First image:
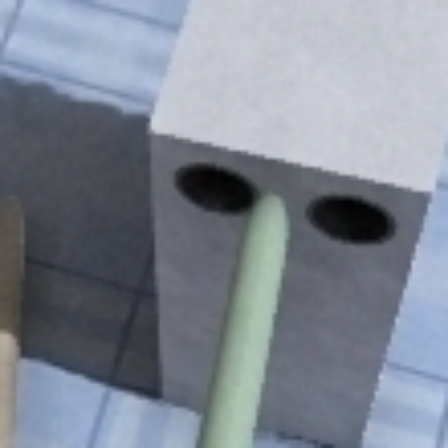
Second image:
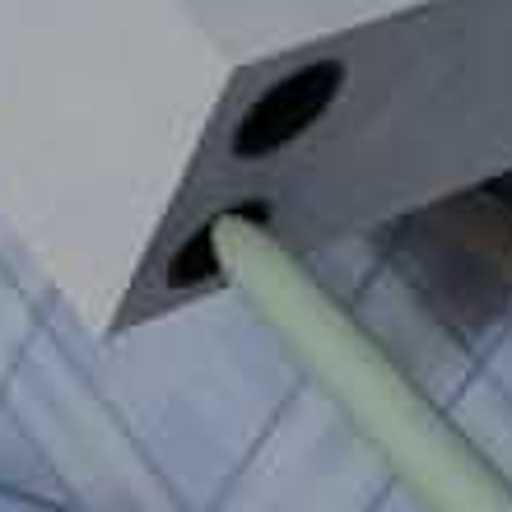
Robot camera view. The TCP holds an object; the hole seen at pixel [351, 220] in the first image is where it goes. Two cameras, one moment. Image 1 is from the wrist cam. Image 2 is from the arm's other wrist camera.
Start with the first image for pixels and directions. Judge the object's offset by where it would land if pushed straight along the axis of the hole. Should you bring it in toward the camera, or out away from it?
Out away from it

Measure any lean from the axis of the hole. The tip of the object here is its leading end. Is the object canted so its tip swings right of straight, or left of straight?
Left

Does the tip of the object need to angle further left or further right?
Further right

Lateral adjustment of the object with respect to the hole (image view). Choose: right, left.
Right

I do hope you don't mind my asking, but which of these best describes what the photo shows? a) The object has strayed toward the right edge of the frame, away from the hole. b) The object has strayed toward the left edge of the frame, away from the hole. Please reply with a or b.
b
